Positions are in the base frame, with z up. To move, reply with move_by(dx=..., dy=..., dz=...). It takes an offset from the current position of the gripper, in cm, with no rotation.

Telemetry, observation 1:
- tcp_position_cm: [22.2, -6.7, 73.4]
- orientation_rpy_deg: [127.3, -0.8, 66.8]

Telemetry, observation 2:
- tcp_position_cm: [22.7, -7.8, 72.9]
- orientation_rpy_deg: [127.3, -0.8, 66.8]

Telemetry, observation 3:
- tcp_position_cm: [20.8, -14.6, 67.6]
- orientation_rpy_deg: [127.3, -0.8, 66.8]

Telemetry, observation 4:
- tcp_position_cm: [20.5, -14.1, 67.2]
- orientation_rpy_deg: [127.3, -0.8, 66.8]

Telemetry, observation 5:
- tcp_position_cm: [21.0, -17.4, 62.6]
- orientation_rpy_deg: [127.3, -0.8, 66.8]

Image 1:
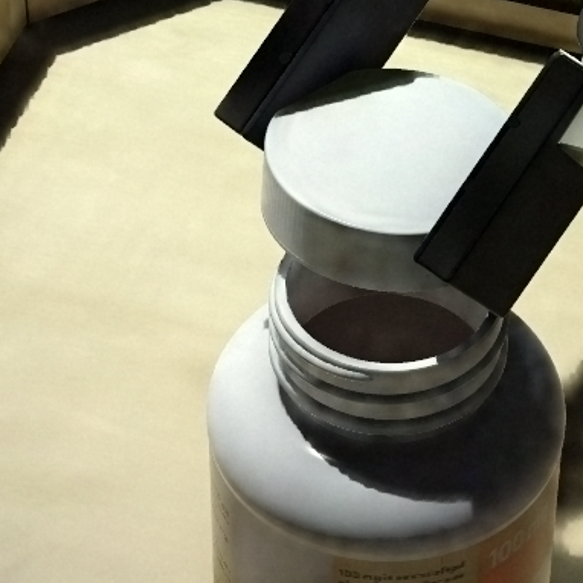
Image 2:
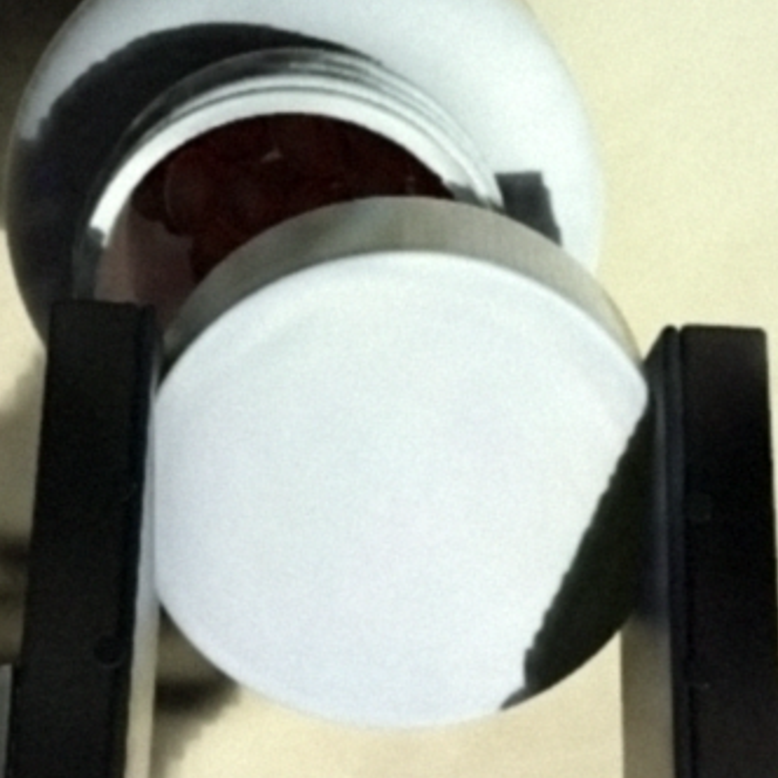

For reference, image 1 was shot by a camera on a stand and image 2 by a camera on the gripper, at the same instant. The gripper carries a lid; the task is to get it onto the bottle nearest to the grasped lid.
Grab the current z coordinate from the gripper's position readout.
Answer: 62.6

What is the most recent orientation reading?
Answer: [127.3, -0.8, 66.8]

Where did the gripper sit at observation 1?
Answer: [22.2, -6.7, 73.4]
